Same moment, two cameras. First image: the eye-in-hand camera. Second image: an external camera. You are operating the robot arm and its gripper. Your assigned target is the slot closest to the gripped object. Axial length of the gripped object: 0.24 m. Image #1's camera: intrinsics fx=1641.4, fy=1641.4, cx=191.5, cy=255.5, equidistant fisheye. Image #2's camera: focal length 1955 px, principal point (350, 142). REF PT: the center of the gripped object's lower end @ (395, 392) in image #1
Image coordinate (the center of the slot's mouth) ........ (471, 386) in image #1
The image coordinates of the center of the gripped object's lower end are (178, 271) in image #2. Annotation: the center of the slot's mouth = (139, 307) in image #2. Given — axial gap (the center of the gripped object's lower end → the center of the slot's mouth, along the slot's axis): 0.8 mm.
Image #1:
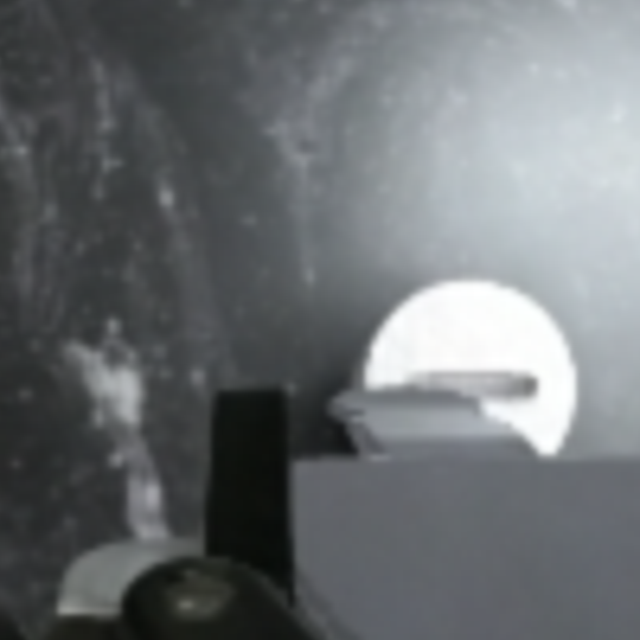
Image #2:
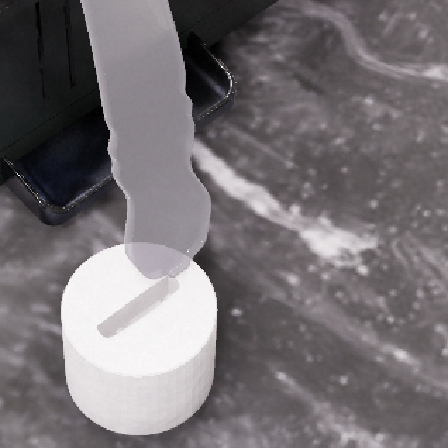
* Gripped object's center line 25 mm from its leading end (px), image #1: (411, 407)
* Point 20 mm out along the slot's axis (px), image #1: (489, 372)
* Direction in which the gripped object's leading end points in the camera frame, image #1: [0.01, -0.02, 1.00]
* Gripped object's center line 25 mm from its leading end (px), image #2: (167, 209)
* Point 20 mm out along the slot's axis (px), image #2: (138, 268)
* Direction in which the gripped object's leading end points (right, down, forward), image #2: [0.06, 0.70, 0.71]
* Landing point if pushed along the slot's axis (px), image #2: (178, 273)
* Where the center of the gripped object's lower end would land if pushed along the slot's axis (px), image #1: (395, 393)
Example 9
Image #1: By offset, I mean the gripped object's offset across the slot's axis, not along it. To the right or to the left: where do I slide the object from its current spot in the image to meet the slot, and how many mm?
To the right, 15 mm
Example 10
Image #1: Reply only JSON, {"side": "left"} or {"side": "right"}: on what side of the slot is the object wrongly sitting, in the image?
{"side": "left"}
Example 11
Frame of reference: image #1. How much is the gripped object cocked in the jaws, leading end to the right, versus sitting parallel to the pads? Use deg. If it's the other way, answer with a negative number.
-1
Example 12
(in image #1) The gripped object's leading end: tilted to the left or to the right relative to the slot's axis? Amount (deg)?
Right, 1°
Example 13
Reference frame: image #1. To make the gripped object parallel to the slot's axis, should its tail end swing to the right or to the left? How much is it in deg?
Right, 1°
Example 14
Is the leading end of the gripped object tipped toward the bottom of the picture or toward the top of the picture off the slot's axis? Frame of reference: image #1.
Up
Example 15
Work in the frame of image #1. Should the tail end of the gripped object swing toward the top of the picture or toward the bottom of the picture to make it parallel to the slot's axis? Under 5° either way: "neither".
Up
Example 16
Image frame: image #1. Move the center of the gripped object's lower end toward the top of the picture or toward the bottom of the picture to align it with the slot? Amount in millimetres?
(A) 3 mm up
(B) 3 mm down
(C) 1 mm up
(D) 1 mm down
C
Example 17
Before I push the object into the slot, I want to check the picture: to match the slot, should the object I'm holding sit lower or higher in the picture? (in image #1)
higher
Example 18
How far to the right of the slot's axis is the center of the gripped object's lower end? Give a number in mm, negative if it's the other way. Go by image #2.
+10
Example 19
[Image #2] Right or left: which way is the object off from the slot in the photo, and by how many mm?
Right, 10 mm
